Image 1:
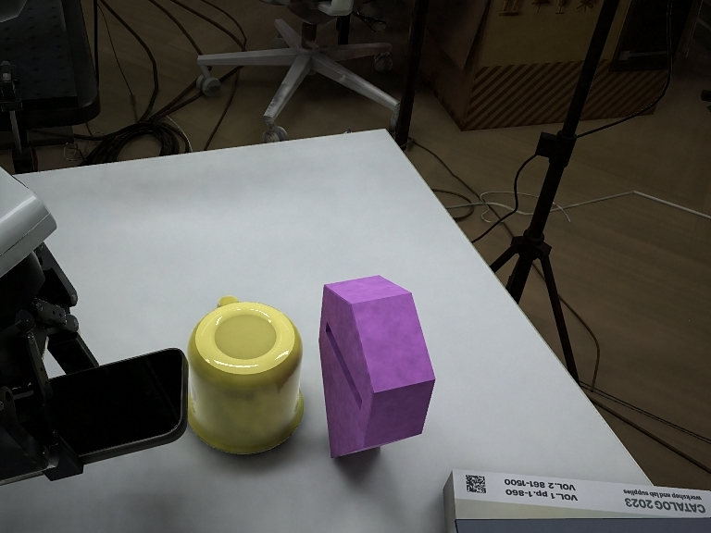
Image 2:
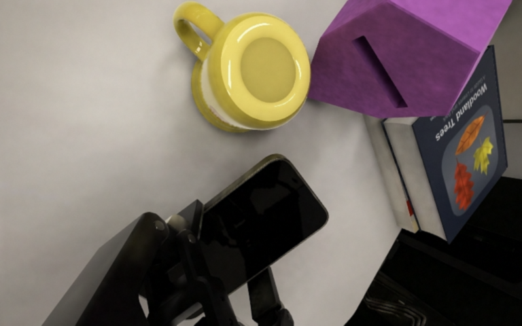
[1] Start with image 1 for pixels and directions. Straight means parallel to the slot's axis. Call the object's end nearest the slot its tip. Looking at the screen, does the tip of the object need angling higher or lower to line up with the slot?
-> Lower
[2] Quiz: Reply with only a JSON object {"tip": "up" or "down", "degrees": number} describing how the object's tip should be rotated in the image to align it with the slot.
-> {"tip": "down", "degrees": 2}
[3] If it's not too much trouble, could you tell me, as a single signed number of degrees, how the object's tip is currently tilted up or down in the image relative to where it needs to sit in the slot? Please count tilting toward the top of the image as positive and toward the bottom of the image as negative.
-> +2°
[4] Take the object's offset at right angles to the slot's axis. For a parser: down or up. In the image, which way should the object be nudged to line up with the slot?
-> down
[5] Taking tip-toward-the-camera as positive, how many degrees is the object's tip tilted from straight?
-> 20 degrees
